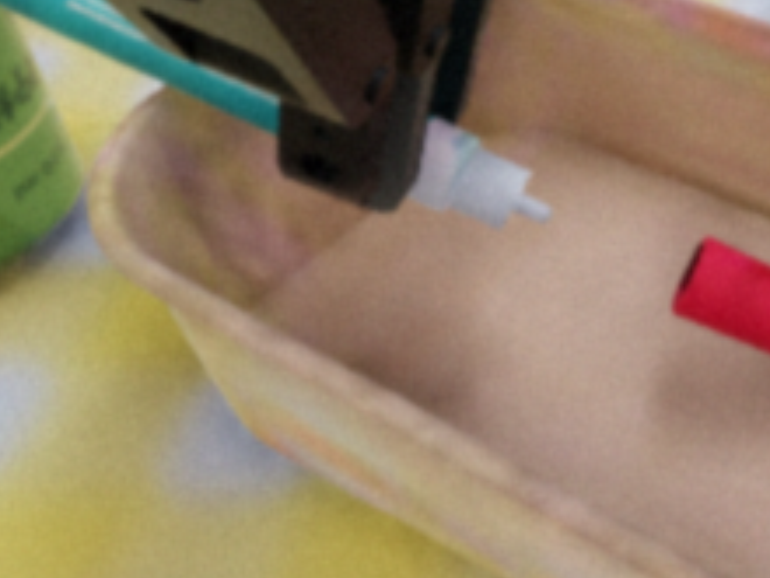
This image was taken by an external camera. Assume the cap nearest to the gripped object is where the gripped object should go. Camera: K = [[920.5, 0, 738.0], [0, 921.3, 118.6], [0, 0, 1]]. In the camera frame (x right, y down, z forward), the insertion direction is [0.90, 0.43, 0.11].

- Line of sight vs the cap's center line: 82 degrees
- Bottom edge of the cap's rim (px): (673, 307)
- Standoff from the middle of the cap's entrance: 28.2 mm
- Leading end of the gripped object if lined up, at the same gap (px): (553, 212)
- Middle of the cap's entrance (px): (689, 273)
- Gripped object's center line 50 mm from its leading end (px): (299, 98)
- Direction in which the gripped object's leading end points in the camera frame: [0.88, 0.45, 0.14]
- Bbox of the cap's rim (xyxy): [673, 241, 704, 307]
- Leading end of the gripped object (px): (550, 217)
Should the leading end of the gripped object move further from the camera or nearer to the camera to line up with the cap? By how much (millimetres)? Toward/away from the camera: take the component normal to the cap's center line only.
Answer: Can't tell exactly from this view: probably between 10.0 mm nearer and 11.0 mm further. A closer look or another angle would help.
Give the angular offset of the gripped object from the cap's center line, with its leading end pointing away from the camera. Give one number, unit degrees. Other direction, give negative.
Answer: 2
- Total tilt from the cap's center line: 2 degrees
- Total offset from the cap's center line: 1.7 mm
